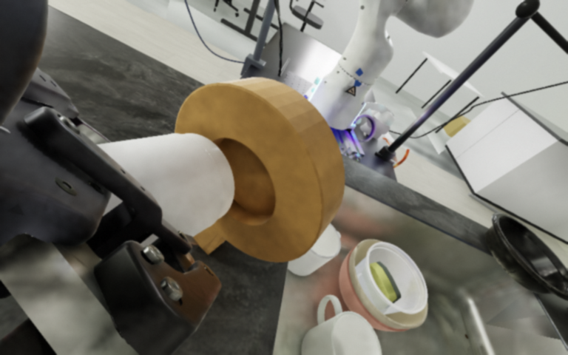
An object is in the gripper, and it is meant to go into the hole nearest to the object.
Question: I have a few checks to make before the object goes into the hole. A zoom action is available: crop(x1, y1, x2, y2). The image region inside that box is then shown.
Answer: crop(110, 50, 340, 280)
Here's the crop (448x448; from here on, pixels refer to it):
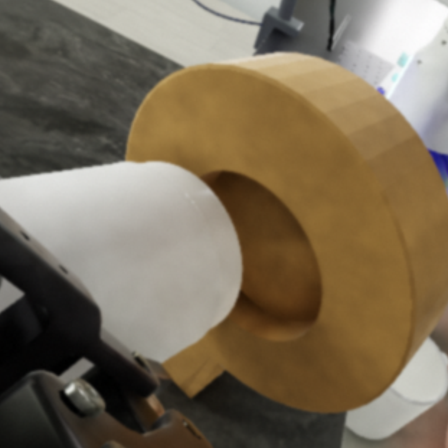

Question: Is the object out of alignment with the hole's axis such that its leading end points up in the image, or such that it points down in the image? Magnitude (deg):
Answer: 5 degrees down

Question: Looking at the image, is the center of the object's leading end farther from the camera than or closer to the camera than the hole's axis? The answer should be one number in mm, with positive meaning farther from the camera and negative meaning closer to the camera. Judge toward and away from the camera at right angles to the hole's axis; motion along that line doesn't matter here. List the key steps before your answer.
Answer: Leading end at [175, 248], hole at [245, 261]
Gap along the axis ≈ 9.4 mm
Pushed straight in, it lands at [193, 238]
Its miss has a component of 33.2 px farther from the camera
Scale that way ≈ 1.5 px/mm
Offset = 33.2 / 1.5 = 22.1 mm
=> 22.1

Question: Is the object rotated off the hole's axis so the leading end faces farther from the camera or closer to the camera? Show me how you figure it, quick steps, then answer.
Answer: If it were straight, the object would be seen about 59° from end-on
It's seen about 49° from end-on
Its back end leans 59 - 49 = 10° closer to the camera, so its leading end points farther from the camera
=> farther
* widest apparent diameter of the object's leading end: 172 px
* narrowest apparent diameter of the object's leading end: 119 px
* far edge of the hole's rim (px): [200, 283]
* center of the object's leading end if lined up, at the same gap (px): [227, 272]
